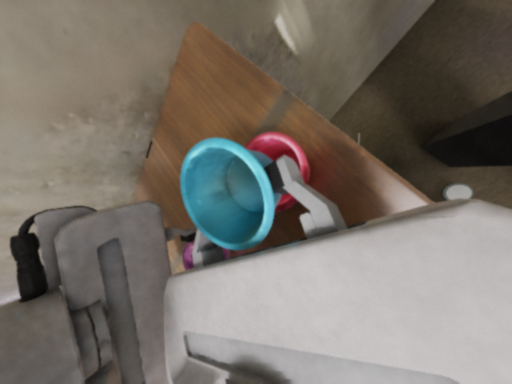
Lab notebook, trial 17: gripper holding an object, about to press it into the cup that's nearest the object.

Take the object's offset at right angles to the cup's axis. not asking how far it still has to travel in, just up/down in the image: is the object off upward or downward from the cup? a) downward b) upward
a

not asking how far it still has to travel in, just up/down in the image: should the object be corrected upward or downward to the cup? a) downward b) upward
b

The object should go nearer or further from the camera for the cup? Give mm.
Nearer, 10.8 mm.

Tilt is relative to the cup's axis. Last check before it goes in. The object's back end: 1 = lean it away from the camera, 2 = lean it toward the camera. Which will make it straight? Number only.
1

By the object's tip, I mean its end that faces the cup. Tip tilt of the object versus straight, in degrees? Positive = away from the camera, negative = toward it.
+3°

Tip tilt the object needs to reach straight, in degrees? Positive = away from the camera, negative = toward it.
-3°

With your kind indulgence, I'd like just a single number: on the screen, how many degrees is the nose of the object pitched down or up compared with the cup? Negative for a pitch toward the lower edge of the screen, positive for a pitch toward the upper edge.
+9°

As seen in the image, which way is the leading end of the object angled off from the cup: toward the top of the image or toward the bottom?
top
